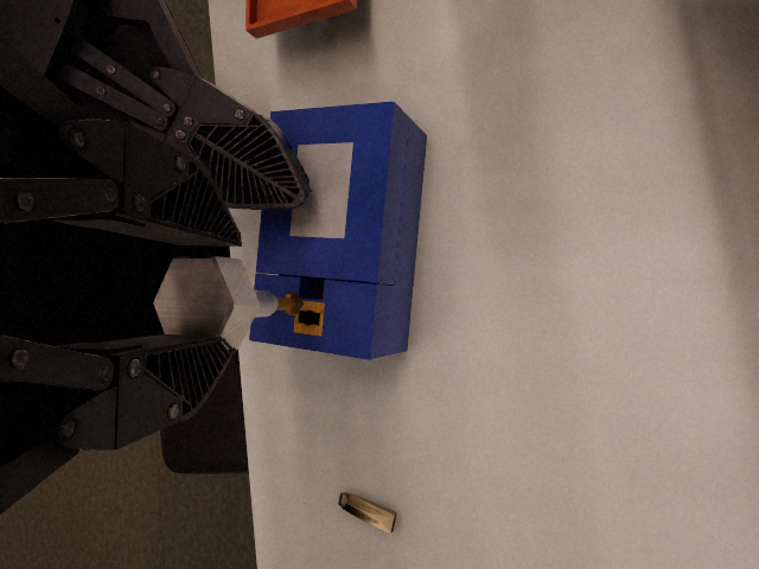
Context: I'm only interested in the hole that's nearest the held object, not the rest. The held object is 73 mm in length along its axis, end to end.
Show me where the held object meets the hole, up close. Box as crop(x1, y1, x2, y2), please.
crop(230, 240, 350, 360)
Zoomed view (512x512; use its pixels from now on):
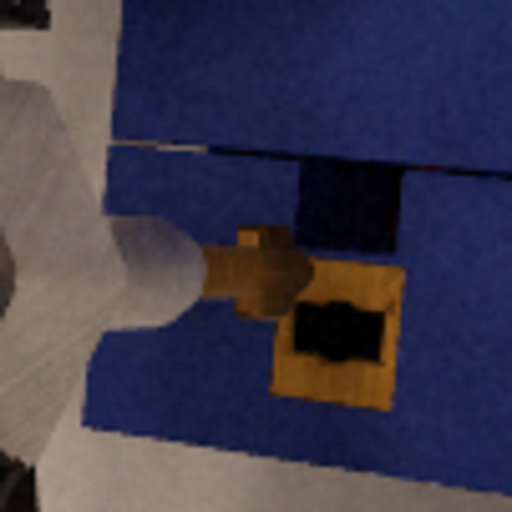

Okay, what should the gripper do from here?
Move the held object 7.4 mm down in the image and 1.6 mm away from the camera. Then push it straight in.

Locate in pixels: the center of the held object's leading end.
(305, 271)

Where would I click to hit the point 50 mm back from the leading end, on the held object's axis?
(13, 272)

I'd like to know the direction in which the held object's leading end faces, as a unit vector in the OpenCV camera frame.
[0.42, 0.03, 0.91]

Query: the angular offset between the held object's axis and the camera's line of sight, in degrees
34.3°

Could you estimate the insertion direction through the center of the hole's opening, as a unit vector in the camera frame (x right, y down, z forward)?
[0.41, 0.04, 0.91]

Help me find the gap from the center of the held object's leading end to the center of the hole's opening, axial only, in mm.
9.3 mm

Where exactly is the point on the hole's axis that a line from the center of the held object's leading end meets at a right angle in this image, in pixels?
(293, 333)

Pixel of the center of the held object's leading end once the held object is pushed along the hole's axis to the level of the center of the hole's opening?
(346, 272)
